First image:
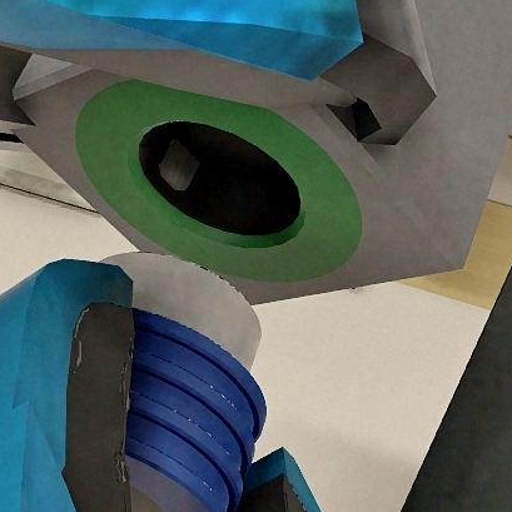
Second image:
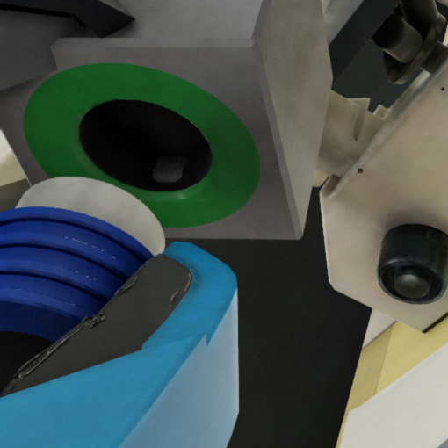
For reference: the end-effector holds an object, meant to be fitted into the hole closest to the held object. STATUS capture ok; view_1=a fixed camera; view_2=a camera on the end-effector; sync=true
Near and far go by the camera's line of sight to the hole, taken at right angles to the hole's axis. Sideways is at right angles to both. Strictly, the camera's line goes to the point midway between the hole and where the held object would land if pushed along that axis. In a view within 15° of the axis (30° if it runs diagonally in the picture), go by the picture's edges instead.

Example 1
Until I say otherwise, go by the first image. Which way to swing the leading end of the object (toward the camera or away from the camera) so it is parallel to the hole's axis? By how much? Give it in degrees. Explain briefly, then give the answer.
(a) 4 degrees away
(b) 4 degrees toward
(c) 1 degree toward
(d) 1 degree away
If it were straight, the object would be seen about 62° from end-on
It's seen about 58° from end-on
Its tail end leans 62 - 58 = 4° toward the camera, so its leading end points away from the camera
Final answer: b
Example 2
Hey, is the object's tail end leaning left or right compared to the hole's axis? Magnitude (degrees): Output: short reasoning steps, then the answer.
Leading end at (173, 307)
20 mm back along its center line: (136, 403)
If it were straight, that would be at (128, 404)
The difference has a component of 6.3 px right
At about 6.07 px/mm, that's 6.3 / 6.07 = 1.0 mm
Its tail end leans asin(1.0 / 20) = 3° that way, so its leading end points left
Final answer: right, 3 degrees
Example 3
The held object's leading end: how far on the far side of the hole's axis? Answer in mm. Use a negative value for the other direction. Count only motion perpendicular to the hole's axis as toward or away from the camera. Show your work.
The first image: leading end at (173, 307), hole at (214, 186)
The second image: leading end at (93, 227), hole at (143, 152)
Let g be the gap along the axis, d the offset away from the first image's camera, and s the offset to the right in the first image
s ≈ 2.6 mm
In the first image it looks 22.0 mm out along the axis: 0.84 g + 0.55 d = 22.0
In the second image it looks -4.6 mm across the axis (right is positive): 0.88 d + 0.48 s = -4.6
Solving: g = 30.5 mm, d = -6.6 mm
Final answer: -6.6
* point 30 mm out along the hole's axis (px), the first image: (154, 314)
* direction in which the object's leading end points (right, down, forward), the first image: [0.30, -0.77, 0.57]
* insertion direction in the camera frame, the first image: [0.37, -0.78, 0.50]
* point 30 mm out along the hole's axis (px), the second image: (110, 245)
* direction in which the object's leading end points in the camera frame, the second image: [0.03, -0.67, 0.74]
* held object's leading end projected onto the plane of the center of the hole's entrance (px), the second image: (129, 131)
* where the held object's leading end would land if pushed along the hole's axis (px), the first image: (236, 173)
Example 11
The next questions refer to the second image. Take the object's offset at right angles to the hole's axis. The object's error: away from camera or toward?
Toward the camera.
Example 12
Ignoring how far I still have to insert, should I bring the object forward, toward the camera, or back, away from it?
I should bring it back.
